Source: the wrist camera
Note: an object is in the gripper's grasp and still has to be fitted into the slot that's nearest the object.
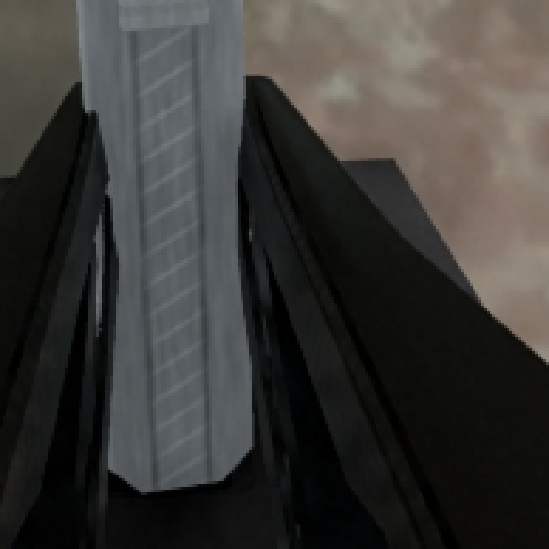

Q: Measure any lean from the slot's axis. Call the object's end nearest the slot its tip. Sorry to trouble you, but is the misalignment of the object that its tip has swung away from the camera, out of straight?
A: Yes
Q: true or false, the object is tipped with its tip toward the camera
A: false
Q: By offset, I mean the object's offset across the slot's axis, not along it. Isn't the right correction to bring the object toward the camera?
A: No
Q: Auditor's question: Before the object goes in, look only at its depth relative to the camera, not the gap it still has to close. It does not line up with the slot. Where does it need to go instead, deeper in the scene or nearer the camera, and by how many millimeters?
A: Deeper in the scene, 1 mm
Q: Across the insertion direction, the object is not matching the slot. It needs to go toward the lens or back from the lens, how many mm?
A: Back from the lens, 1 mm.
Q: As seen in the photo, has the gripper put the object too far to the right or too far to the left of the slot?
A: It has put it too far to the right.
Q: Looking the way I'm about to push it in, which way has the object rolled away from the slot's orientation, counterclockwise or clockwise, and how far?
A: Counterclockwise, 6°.
